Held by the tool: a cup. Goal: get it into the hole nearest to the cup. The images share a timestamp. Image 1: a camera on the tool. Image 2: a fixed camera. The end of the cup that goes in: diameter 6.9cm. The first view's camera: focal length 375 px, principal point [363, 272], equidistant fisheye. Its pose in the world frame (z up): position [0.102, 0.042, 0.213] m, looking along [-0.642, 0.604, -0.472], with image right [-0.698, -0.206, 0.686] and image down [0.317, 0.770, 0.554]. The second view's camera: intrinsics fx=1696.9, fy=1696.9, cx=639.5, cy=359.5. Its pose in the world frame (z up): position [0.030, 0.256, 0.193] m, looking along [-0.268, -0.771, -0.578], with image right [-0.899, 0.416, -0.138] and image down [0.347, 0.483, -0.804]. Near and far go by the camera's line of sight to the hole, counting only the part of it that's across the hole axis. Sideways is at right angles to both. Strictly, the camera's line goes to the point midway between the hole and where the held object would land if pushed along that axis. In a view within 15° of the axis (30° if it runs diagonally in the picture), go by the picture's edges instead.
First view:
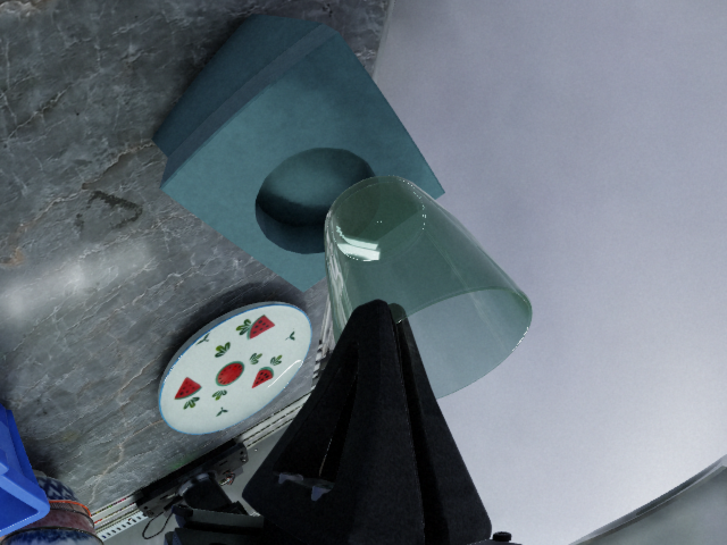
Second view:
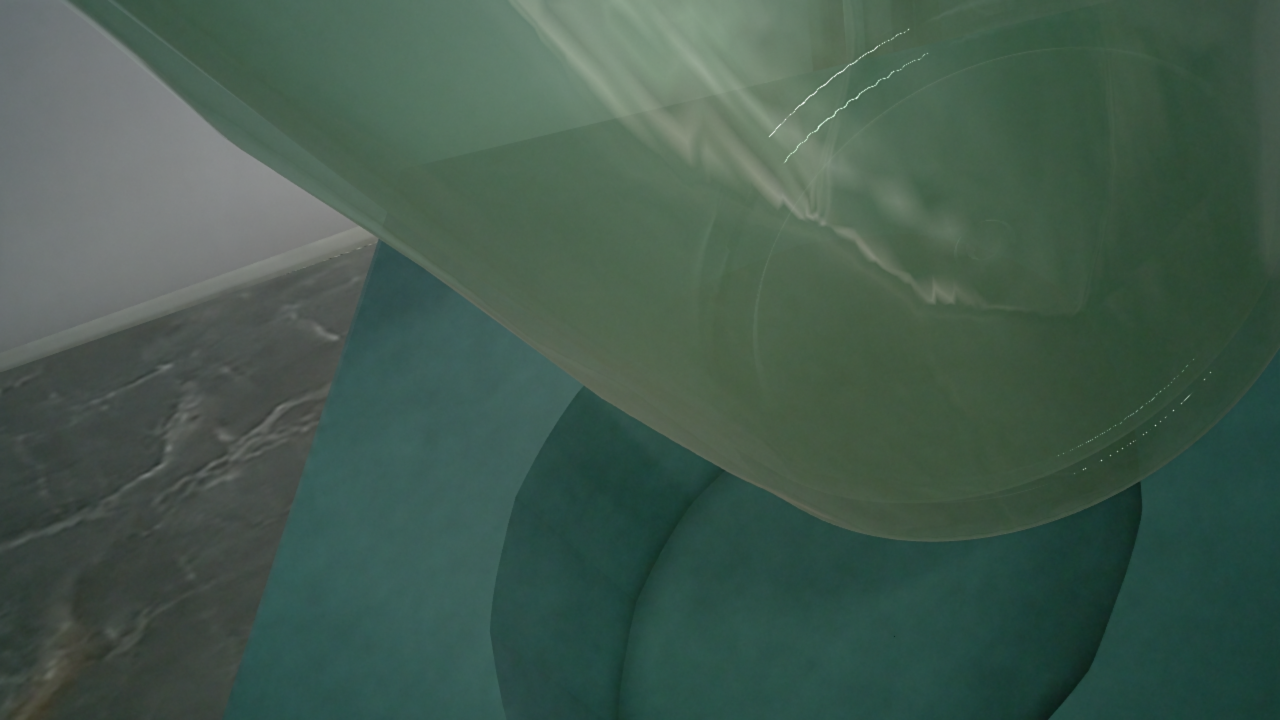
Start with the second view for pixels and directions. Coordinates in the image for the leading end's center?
[993, 261]
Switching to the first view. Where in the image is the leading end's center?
[376, 220]
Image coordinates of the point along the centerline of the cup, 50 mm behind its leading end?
[408, 284]
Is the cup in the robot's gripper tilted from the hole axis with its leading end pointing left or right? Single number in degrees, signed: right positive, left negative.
1
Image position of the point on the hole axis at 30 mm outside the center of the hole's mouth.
[332, 239]
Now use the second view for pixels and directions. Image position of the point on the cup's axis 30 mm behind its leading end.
[860, 56]
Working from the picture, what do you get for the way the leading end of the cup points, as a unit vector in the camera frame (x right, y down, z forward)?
[0.51, 0.52, 0.69]
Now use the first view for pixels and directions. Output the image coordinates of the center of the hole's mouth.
[319, 205]
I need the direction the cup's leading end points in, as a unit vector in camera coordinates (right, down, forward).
[-0.27, -0.69, 0.67]
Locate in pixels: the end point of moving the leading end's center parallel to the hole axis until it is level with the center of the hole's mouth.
[370, 209]
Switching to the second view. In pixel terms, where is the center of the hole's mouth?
[787, 521]
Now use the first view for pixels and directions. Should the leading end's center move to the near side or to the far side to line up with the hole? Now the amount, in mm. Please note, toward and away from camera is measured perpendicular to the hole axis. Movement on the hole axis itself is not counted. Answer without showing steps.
Near side, 17.7 mm
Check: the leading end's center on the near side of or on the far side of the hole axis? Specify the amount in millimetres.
Far side, 17.7 mm
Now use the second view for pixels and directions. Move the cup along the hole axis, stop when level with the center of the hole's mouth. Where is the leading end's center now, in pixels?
[1031, 323]
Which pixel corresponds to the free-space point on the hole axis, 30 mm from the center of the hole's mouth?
[639, 360]
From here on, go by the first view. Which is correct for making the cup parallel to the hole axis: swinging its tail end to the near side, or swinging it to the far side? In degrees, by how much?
Far side, 1°
